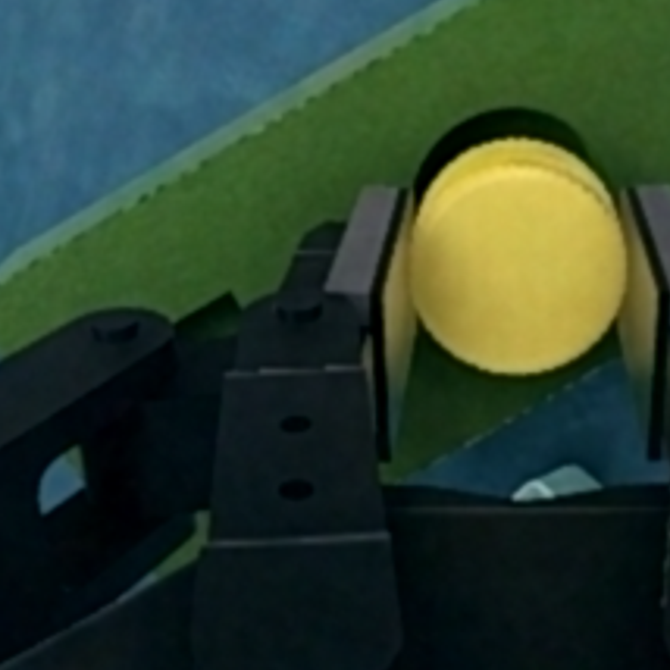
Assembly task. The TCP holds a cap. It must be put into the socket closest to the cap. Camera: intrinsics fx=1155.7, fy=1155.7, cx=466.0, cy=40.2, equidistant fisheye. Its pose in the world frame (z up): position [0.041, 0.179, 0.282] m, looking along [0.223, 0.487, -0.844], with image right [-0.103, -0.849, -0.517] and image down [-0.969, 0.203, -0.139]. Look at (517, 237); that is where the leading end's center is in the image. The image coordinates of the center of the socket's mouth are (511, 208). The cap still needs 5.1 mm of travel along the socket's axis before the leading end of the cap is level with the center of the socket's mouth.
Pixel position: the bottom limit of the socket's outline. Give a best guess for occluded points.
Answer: (511, 305)

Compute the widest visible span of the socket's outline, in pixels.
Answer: 204

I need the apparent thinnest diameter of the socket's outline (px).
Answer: 194

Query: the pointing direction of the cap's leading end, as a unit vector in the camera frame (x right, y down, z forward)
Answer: [0.04, -0.07, 1.00]

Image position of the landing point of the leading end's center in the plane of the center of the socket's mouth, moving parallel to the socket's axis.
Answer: (512, 229)

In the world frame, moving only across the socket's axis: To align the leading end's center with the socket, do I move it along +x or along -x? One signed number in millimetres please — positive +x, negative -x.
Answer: +3.2

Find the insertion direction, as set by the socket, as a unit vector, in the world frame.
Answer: [0.31, 0.56, -0.77]

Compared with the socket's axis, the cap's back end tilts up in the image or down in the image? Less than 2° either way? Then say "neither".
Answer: neither

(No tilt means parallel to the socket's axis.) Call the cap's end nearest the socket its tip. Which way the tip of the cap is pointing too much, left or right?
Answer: It points too much to the right.

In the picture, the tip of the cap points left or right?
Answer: right

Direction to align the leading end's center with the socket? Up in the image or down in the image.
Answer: Up

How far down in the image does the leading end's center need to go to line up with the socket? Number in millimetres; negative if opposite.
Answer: -3.4

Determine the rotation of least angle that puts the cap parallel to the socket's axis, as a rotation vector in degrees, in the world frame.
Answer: [8, -2, 1]
